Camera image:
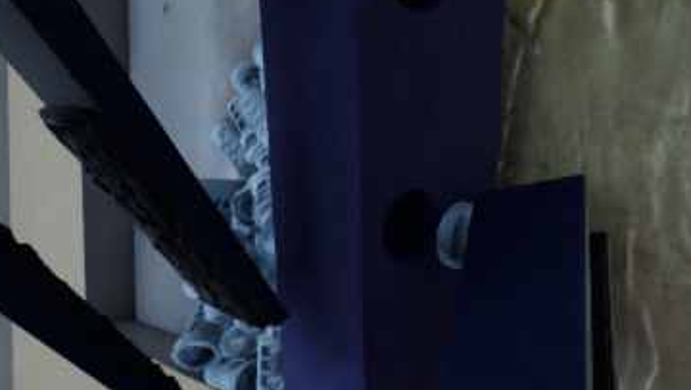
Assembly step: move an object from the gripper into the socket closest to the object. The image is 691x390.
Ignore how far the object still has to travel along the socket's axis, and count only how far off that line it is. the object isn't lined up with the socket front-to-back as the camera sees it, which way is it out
back, away from the camera
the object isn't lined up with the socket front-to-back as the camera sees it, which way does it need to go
forward, toward the camera
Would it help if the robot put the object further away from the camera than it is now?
No
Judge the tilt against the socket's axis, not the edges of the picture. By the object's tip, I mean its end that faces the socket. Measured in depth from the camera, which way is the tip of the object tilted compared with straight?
Toward the camera
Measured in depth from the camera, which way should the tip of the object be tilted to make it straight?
Away from the camera
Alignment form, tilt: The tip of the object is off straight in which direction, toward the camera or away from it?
The tip is off straight by 5° toward the camera.
